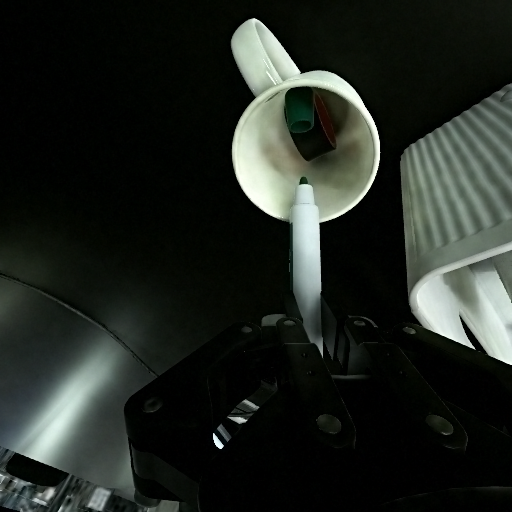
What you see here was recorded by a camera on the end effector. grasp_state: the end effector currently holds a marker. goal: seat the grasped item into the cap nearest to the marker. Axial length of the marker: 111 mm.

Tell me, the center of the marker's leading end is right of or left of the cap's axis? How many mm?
Right, 0.6 mm
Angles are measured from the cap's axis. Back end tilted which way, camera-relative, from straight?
Toward the camera.
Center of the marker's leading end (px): (303, 177)
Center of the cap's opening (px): (300, 126)
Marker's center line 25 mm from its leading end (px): (304, 214)
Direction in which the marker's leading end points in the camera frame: [0.02, -0.98, 0.22]
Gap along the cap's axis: 35.1 mm
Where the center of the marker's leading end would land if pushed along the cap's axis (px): (301, 125)
